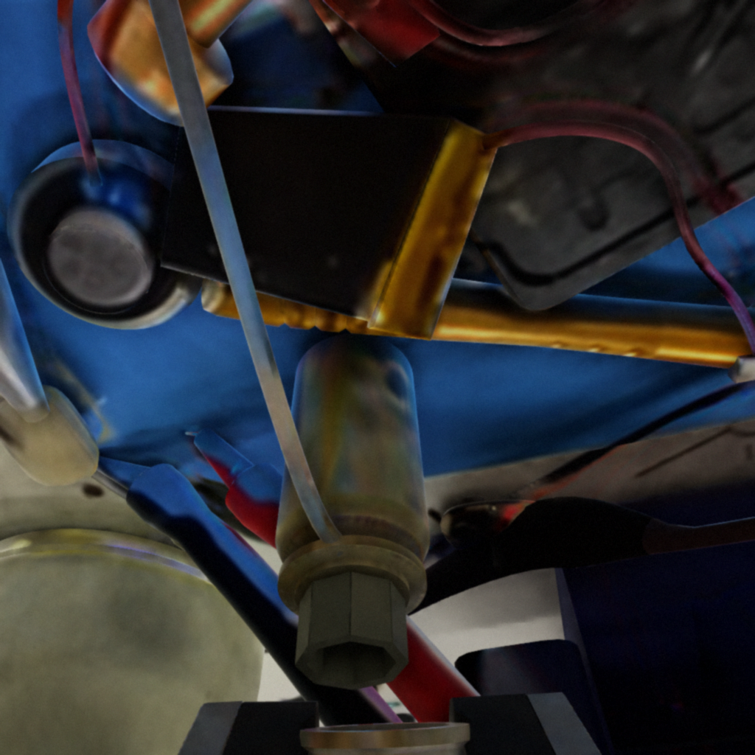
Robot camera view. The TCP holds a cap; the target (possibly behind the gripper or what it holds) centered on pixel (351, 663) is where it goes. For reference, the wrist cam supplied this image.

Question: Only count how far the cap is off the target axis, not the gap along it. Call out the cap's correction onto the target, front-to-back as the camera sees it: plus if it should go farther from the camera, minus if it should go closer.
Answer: -3 mm
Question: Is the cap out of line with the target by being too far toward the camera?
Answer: No
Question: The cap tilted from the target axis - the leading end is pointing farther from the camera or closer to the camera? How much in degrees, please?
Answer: 24 degrees closer
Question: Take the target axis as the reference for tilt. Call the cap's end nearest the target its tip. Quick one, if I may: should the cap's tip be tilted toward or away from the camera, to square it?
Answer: Away
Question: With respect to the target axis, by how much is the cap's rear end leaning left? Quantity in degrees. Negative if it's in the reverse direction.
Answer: -1
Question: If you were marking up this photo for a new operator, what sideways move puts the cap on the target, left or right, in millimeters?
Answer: Left, 4 mm
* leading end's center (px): x=384, y=726
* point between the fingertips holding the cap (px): x=384, y=744
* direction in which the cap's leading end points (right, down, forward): [-0.03, -0.89, 0.45]
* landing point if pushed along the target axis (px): x=383, y=673
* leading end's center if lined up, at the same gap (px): x=351, y=717
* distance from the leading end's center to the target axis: 5 mm
